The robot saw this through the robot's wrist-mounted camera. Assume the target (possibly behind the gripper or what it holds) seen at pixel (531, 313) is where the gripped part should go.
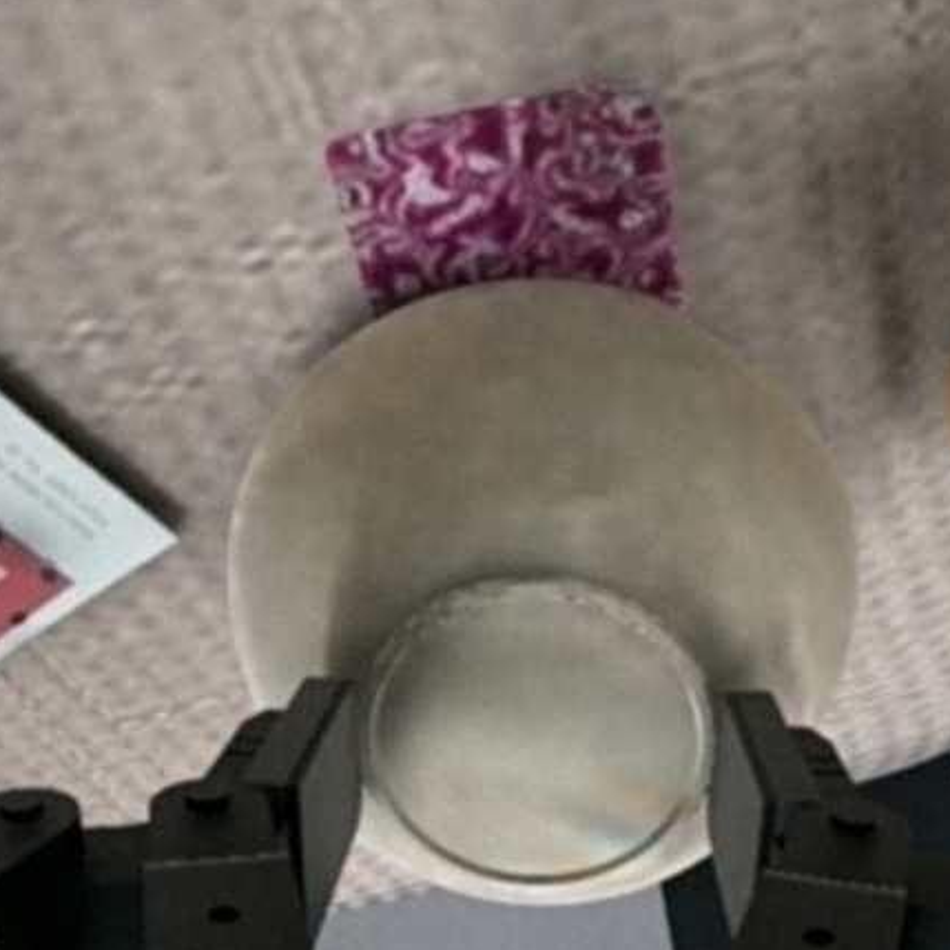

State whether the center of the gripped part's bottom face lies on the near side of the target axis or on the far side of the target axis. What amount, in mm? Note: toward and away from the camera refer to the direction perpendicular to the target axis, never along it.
32.4 mm to the far side

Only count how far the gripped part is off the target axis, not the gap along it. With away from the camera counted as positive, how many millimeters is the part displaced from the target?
32.4 mm

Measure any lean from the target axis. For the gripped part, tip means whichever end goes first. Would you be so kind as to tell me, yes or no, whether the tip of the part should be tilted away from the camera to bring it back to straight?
No

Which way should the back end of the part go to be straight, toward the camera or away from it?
Away from the camera, by 27°.

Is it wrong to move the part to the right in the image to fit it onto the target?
No

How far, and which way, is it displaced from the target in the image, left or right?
5.9 mm left

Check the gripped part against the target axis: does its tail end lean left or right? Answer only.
left

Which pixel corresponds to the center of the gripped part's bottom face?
(543,595)

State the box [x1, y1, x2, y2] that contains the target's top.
[317, 72, 702, 507]

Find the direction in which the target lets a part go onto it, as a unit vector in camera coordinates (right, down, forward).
[-0.09, -0.68, 0.73]

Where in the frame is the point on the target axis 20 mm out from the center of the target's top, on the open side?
(542,374)

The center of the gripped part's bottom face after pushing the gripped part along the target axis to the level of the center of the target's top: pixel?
(522,445)

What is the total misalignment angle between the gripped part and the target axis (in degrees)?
28
